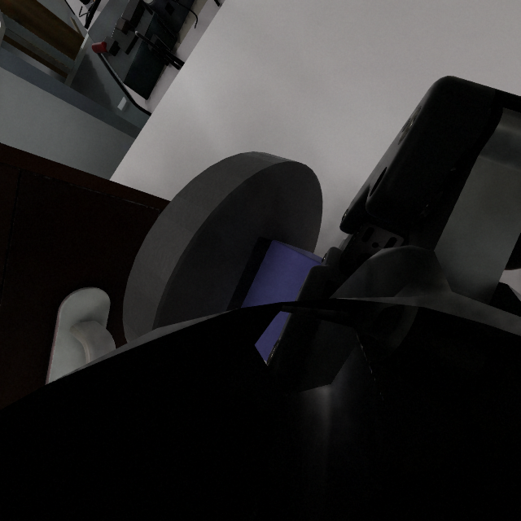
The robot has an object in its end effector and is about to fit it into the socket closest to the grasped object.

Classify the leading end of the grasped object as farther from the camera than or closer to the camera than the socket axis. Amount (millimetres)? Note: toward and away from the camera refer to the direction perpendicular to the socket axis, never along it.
9.4 mm farther

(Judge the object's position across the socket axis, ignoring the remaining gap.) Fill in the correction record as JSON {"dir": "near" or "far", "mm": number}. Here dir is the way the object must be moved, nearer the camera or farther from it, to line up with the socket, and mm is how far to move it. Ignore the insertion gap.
{"dir": "near", "mm": 9.4}

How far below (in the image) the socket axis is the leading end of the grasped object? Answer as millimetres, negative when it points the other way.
-4.2

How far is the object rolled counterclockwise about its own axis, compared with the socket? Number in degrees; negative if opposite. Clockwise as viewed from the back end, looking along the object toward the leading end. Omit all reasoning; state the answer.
-0.4

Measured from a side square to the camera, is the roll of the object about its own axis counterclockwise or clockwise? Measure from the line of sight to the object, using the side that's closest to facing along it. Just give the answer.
Counterclockwise

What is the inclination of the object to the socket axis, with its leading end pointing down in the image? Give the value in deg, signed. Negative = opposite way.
-1.0

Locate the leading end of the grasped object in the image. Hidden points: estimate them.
(273, 285)

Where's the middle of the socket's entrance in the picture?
(263, 286)

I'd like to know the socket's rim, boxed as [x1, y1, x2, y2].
[213, 236, 299, 338]

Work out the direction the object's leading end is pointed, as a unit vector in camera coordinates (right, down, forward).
[-0.76, -0.44, 0.48]

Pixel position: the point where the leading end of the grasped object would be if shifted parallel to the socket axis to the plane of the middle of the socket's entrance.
(271, 284)

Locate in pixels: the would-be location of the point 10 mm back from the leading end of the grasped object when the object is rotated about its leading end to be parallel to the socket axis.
(286, 293)
